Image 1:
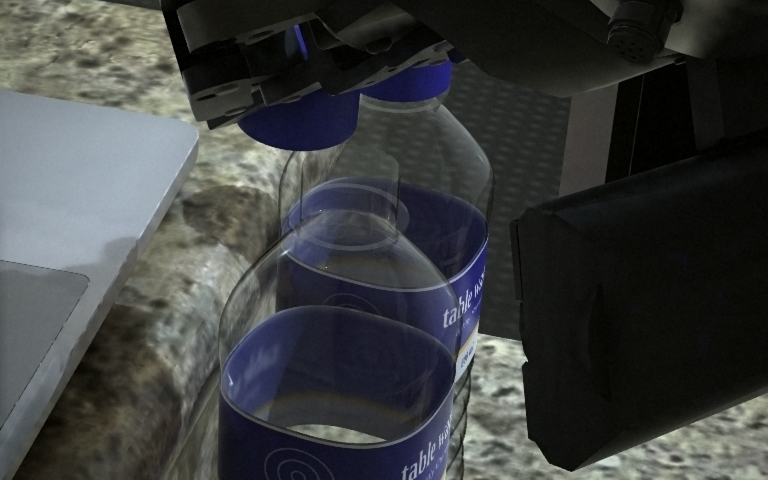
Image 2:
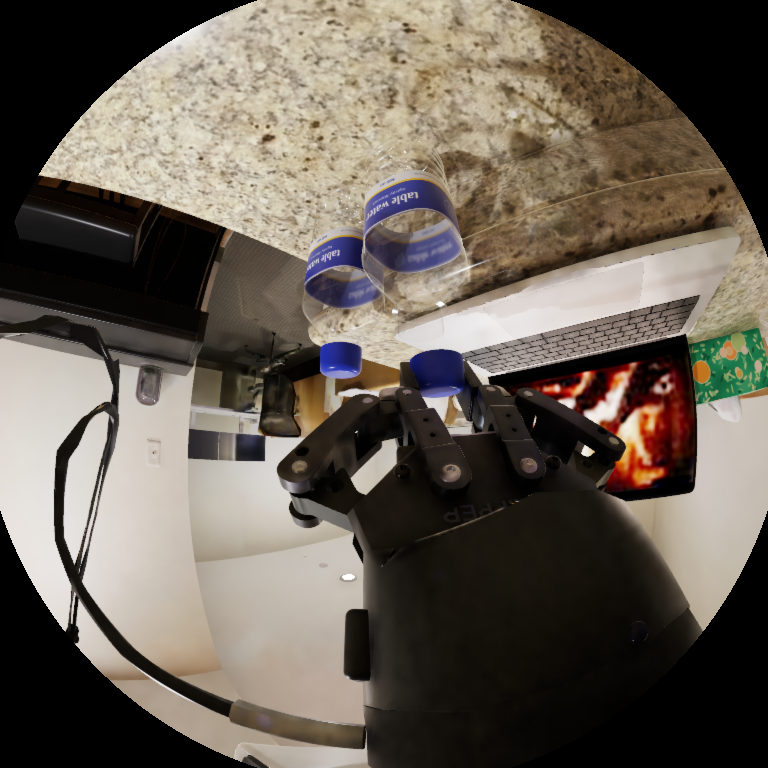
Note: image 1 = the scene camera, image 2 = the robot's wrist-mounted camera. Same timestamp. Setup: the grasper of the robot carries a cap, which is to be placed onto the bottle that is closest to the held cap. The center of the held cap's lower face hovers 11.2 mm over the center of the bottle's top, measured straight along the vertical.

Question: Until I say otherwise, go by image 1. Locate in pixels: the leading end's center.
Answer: (295, 118)
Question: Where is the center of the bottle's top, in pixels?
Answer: (351, 168)
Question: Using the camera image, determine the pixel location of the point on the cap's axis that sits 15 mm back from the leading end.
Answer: (300, 67)
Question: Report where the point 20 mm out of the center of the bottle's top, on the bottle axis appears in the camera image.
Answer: (355, 99)
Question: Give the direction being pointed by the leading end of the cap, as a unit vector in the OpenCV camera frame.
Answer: [-0.10, 0.80, 0.58]
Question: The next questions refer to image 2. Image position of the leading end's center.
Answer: (436, 359)
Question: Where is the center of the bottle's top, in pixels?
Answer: (421, 333)
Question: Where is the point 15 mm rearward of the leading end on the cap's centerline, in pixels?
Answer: (438, 384)
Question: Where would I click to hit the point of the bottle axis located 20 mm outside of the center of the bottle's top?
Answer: (423, 368)
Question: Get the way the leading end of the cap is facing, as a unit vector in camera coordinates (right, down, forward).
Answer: [-0.02, -0.95, 0.30]
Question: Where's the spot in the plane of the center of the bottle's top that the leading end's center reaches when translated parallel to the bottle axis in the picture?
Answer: (434, 341)
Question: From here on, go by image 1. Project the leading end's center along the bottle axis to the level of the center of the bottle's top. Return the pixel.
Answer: (294, 156)
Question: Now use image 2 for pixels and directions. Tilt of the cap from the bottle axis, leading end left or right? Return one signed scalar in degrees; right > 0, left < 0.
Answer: -1
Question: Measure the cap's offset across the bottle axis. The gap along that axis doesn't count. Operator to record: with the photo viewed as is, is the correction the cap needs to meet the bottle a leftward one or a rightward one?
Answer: Leftward
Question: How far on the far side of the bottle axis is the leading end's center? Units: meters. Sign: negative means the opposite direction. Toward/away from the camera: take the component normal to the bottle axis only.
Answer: 0.0135
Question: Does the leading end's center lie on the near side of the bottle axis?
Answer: No
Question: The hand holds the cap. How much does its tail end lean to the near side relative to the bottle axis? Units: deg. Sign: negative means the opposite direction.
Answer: 4
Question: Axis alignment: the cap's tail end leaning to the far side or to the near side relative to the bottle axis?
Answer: Near side
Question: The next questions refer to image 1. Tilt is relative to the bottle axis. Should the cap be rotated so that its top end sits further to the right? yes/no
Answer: no
